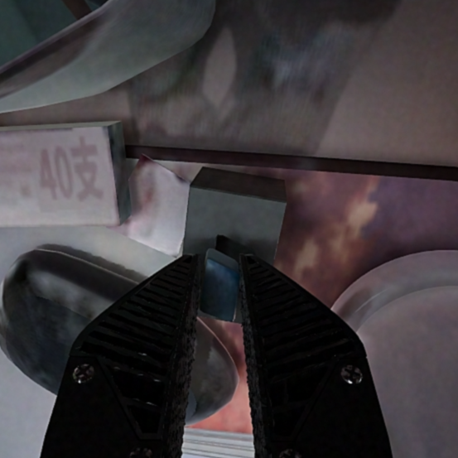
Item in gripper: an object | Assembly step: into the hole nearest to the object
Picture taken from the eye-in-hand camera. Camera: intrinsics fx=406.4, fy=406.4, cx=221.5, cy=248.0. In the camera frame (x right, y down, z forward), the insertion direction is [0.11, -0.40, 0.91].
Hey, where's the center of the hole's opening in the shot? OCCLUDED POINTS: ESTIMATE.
[233, 268]
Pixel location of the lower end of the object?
[220, 277]
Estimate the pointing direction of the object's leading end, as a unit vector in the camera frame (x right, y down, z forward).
[0.01, -0.23, 0.97]
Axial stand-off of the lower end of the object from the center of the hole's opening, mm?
8 mm
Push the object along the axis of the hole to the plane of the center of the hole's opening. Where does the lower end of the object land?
[223, 267]
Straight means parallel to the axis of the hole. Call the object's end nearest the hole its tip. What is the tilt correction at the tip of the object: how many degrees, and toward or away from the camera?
11.7° toward the camera
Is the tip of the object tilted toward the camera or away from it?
away
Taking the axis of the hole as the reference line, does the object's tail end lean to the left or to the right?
Right
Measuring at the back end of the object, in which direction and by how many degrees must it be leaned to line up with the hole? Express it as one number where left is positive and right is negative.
+3.6°
